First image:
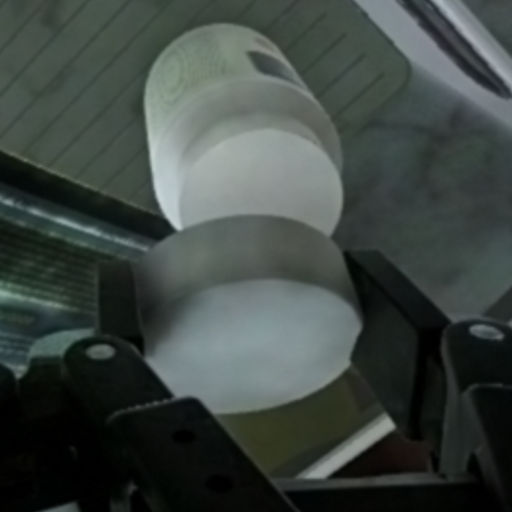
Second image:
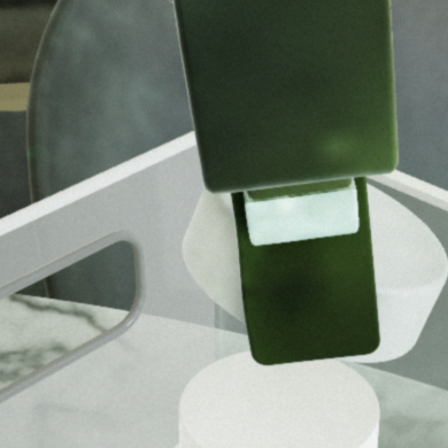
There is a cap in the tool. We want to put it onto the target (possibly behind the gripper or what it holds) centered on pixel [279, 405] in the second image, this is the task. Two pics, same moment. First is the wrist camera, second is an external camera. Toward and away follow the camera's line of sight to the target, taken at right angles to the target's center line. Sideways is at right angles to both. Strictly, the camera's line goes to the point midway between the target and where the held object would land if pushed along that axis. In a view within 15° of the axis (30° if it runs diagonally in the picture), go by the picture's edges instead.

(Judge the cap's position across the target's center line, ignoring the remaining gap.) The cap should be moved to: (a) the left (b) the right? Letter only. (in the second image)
a
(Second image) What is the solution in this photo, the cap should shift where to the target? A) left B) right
A
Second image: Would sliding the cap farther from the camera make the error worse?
No
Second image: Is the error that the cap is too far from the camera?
No
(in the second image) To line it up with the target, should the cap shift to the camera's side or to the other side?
the other side
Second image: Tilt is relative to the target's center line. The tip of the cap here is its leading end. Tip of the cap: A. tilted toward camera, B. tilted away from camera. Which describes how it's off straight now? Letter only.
A
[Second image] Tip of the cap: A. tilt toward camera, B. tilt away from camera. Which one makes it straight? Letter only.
B
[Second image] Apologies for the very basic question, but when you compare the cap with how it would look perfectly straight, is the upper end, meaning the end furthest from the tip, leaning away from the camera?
Yes
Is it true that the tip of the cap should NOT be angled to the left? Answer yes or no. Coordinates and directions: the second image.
yes
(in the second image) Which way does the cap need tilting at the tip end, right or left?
Right
